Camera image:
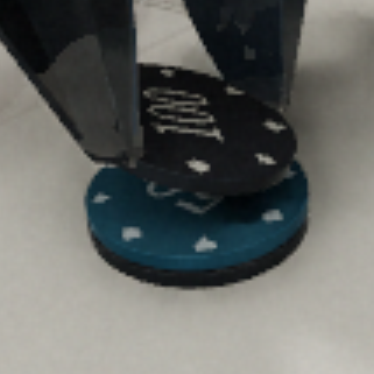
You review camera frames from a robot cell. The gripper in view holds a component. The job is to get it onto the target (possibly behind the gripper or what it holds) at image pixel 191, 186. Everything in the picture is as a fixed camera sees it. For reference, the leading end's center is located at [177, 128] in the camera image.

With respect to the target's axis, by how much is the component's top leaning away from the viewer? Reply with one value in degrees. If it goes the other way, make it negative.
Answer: 0
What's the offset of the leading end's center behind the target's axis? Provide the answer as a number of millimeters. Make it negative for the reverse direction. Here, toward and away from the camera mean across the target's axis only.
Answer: 1.2
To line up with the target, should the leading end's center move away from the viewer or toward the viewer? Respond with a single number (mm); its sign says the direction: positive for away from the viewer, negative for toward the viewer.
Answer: -1.2
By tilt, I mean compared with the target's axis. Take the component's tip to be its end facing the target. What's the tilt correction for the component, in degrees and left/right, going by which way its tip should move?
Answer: 20° right
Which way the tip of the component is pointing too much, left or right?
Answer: It points too much to the left.
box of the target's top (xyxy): [85, 130, 307, 256]
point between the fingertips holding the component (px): [185, 125]
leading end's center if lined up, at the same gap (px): [183, 130]
